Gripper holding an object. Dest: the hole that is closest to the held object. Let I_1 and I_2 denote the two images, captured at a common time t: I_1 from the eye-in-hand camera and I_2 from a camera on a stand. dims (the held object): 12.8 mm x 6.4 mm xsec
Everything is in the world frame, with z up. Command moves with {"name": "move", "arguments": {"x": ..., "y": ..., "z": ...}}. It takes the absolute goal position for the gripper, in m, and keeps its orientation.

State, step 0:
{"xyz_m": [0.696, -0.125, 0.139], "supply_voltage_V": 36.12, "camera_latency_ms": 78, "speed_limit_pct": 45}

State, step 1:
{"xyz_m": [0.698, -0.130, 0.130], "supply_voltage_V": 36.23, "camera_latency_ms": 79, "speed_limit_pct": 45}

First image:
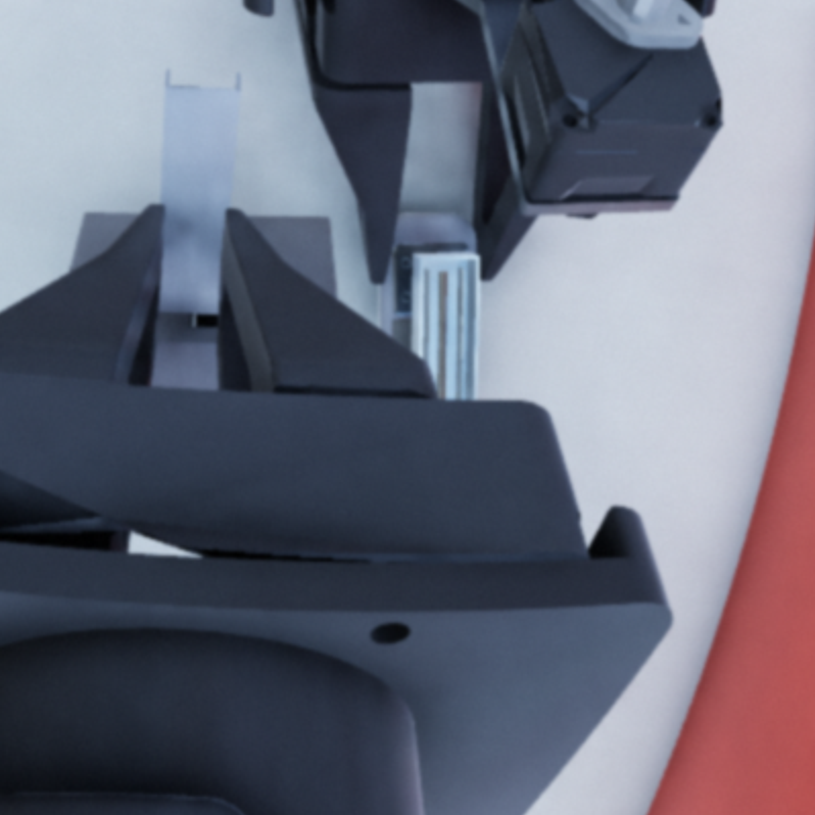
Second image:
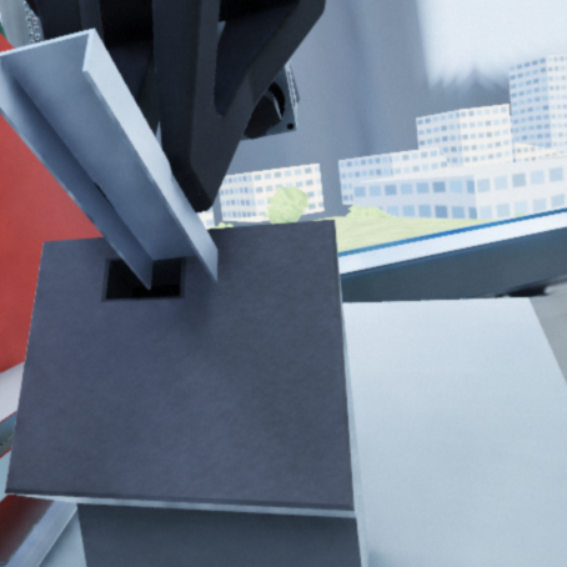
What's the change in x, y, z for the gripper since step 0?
[0.002, -0.005, -0.009]

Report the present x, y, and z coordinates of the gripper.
[0.698, -0.130, 0.130]
